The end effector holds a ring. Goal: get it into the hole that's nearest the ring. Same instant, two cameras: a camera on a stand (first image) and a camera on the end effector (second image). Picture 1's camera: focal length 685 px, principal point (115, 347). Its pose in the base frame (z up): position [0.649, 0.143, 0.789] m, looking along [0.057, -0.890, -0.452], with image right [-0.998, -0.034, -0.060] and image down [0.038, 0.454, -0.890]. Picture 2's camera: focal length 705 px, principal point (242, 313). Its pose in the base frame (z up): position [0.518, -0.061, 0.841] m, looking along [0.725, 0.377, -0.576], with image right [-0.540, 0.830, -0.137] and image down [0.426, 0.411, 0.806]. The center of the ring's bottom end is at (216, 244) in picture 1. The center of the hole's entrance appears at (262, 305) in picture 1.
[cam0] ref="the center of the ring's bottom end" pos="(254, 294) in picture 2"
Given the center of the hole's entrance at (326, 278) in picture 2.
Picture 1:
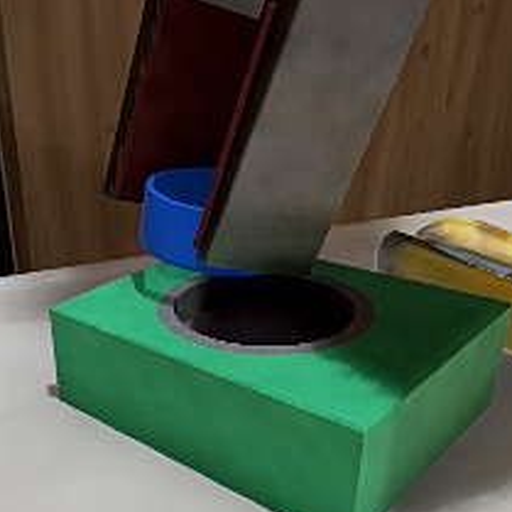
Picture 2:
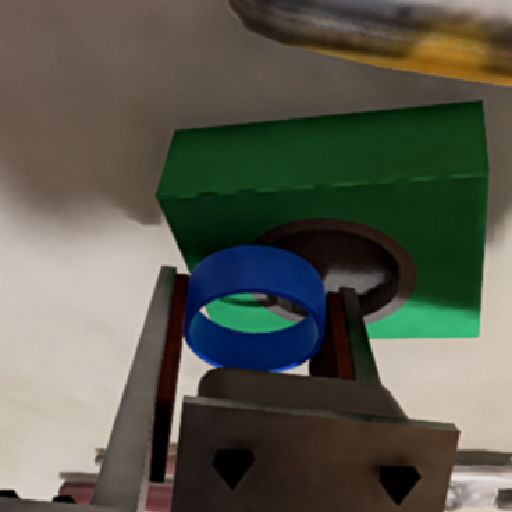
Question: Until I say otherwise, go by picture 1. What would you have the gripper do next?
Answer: Swing the ring's back end 7 degrees left, pivoting on its leading end. Move the ring 9.6 mm right and 13.6 mm toward the camera. Then guide it straight in.
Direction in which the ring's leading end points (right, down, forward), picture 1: [-0.05, 0.87, 0.50]
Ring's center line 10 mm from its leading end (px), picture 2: (253, 327)
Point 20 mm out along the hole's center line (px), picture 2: (320, 347)
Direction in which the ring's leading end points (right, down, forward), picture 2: [0.04, -0.77, 0.63]
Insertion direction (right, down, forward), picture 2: [0.14, -0.81, 0.58]
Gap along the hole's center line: 8.2 mm
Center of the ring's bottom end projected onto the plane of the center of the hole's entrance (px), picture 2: (259, 267)
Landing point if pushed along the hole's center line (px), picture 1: (215, 280)

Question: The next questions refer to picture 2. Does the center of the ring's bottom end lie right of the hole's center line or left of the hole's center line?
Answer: Left

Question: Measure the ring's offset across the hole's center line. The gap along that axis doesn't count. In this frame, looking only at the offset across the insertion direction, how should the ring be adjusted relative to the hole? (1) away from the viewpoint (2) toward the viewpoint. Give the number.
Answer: 1
